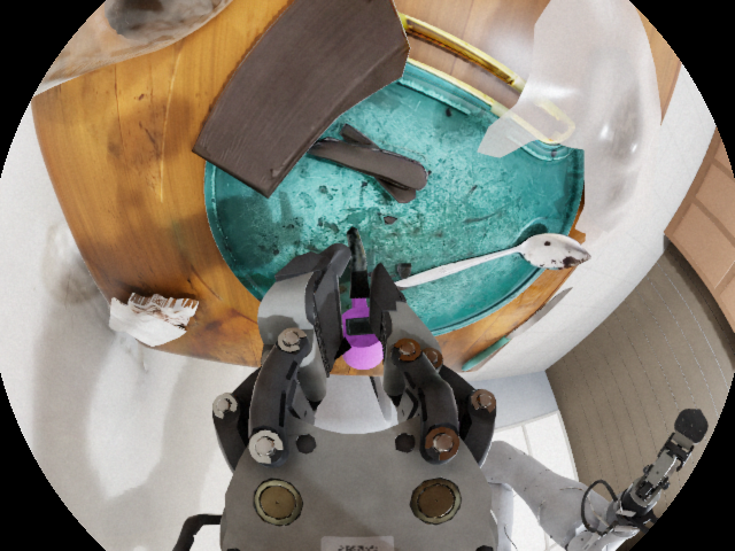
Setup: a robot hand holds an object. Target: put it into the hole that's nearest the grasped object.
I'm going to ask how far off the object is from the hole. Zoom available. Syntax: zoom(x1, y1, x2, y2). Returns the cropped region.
zoom(300, 210, 440, 350)
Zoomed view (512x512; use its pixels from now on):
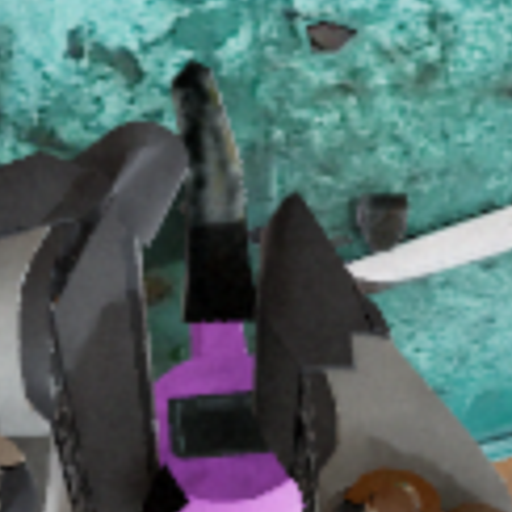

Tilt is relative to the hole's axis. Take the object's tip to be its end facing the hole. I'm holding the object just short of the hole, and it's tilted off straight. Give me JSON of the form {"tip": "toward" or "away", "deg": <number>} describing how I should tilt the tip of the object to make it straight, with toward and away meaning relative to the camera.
{"tip": "away", "deg": 7.1}

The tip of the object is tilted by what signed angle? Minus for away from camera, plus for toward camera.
+7.1°
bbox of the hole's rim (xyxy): [177, 394, 275, 453]
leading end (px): (219, 314)
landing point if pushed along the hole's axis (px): (225, 423)
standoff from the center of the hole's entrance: 27.7 mm
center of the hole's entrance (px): (226, 424)
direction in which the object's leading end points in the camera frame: [0.05, 0.78, 0.62]
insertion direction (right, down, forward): [0.02, 0.70, 0.71]

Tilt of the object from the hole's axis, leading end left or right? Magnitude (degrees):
right, 1.4°
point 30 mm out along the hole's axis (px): (219, 305)

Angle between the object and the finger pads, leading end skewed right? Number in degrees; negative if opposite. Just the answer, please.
2.7
